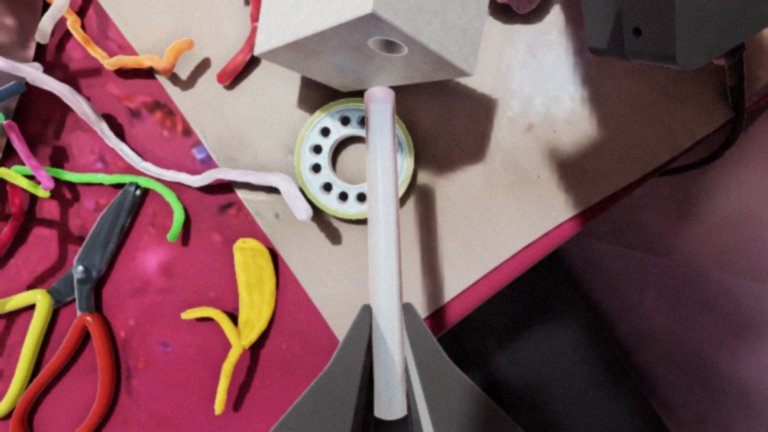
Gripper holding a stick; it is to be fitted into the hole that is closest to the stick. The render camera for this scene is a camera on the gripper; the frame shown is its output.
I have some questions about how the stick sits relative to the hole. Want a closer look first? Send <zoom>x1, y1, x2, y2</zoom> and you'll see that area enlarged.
<zoom>300, 10, 500, 210</zoom>
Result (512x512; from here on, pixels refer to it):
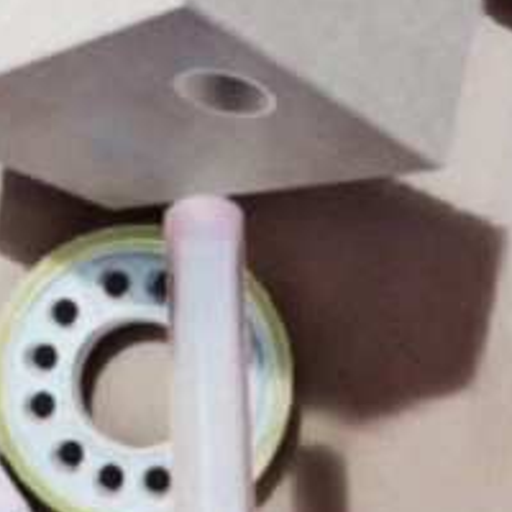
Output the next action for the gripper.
Swing the stick's back end 12° to the left and 15° further from the camera, pivoting on its leading end. Move the stick 0.43 cm nearer to the camera. Then guide it straight in.
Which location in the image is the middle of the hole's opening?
(224,94)
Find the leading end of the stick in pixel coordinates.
(203,216)
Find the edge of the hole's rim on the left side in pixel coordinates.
(177,83)
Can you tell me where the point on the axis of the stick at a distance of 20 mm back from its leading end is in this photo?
(208,364)
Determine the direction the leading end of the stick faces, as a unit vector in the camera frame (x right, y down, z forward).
[-0.03, -0.99, 0.16]
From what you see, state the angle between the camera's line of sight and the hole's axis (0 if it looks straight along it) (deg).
69
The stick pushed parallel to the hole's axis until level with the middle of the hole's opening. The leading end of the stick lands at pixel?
(223,107)
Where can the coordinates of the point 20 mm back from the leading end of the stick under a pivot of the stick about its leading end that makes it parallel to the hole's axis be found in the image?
(174,370)
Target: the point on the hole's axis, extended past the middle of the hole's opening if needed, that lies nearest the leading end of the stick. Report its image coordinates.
(203,207)
